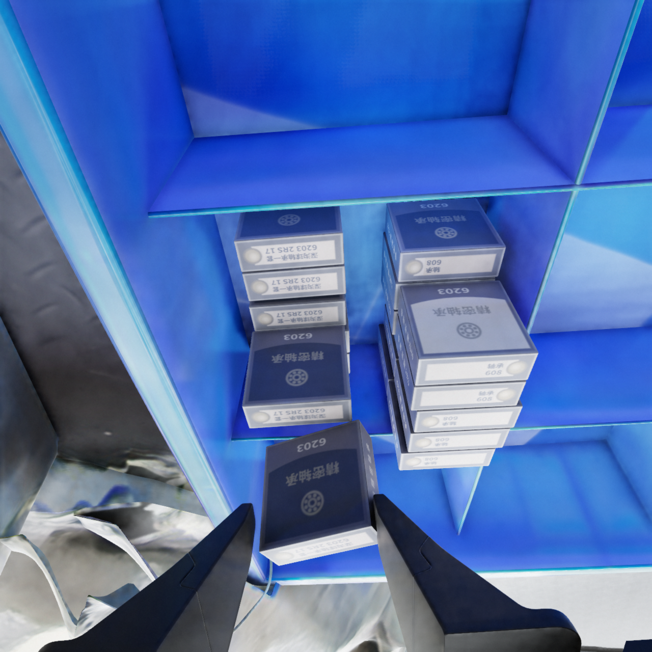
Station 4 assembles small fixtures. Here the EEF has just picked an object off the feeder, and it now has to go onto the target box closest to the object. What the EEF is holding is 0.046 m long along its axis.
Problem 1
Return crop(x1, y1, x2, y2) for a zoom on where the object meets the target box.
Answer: crop(120, 290, 460, 630)
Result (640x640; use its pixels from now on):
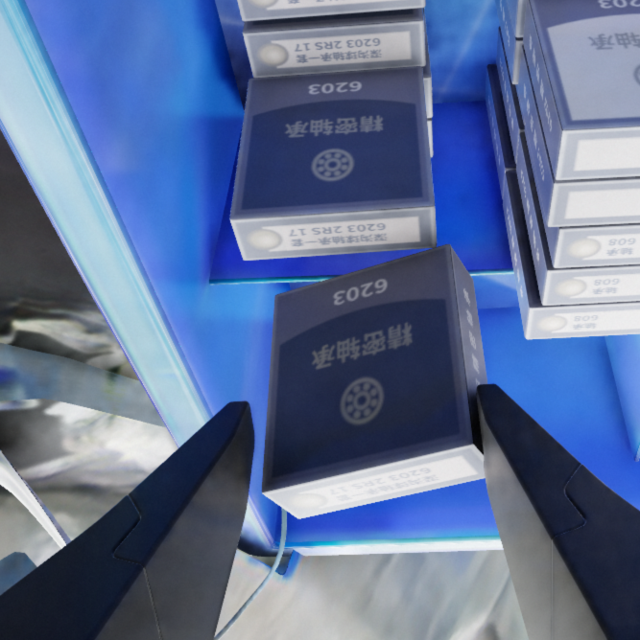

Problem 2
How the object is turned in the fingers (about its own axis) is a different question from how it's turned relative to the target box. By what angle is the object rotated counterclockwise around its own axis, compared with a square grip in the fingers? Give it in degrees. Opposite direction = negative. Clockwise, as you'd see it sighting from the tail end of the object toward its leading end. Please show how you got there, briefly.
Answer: Across its leading end, its midline runs from (289, 310) to (462, 260)
Square in the fingers, that would run from (279, 292) to (467, 279)
So it's rolled about 20° counterclockwise
=> 20

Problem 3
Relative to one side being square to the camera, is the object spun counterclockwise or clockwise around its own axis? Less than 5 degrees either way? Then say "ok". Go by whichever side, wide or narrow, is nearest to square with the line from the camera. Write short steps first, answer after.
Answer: Across its leading end, its midline runs from (289, 310) to (462, 260)
Square to the camera, that would run from (278, 290) to (467, 282)
So it's rolled about 23° counterclockwise
=> counterclockwise

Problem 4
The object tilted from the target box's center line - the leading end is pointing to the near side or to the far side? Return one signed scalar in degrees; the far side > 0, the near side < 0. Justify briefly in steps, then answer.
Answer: If it were straight, the object would be seen about 57° from end-on
It's seen about 57° from end-on
Its tail end leans 57 - 57 = 0°
=> 0

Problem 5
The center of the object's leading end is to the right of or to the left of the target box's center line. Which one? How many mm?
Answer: right, 5.0 mm

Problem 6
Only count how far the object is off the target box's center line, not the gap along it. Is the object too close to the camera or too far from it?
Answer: Too close

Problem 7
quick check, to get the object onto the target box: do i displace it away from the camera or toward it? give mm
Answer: away from the camera, 1.9 mm

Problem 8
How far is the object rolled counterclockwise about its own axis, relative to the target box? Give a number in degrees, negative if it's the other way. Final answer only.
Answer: 20

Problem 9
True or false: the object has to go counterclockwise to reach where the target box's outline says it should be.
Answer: False.
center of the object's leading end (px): (373, 286)
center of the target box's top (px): (352, 145)
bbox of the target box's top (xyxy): [267, 119, 434, 169]
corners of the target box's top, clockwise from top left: (267, 130), (432, 119), (434, 159), (277, 169)
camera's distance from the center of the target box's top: 23.3 cm
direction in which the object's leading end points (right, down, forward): [-0.04, -0.66, 0.75]
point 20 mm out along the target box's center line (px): (352, 201)
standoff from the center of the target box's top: 47.0 mm
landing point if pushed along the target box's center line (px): (370, 140)
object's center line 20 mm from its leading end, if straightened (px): (375, 365)
